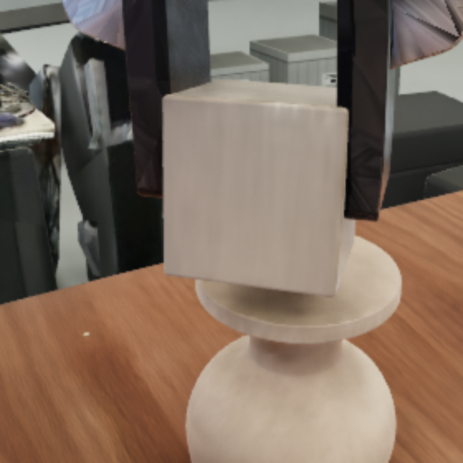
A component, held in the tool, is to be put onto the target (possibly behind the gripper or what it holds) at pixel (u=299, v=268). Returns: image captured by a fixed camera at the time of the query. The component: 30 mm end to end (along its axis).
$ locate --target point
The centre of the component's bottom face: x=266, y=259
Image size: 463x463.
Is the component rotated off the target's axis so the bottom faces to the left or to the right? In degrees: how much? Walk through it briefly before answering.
Bottom at x=266, y=259
20 mm back along its center line: x=271, y=147
If it were straight, that would be at x=266, y=152
The difference has a component of 4.6 px to the right
At about 6.02 px/mm, that's 4.6 / 6.02 = 0.8 mm
Its top leans asin(0.8 / 20) = 2° that way, so its bottom points to the left
Answer: 2° left
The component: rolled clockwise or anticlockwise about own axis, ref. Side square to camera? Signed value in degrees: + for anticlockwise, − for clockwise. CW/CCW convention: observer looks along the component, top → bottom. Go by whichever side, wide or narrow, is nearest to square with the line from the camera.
-11
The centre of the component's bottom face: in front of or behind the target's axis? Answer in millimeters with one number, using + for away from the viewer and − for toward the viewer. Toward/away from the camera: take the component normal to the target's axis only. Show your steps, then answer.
Bottom at x=266, y=259, target at x=299, y=268
Gap along the axis ≈ 8.9 mm
Pushed straight on, it lands at x=265, y=301
Its miss has a component of 34.2 px toward the viewer
Scale that way ≈ 2.67 px/mm
Offset = 34.2 / 2.67 = 12.8 mm
Answer: -12.8
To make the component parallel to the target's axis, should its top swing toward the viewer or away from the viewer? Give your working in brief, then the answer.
If it were straight, the component would be seen about 62° from end-on
It's seen about 70° from end-on
Its top leans 70 - 62 = 8° away from the viewer, so its bottom points toward the viewer
Answer: Toward
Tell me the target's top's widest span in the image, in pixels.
205
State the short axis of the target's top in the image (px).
102
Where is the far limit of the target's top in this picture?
x=298, y=223
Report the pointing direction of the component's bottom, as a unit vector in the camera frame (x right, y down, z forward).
[-0.01, 0.91, 0.41]
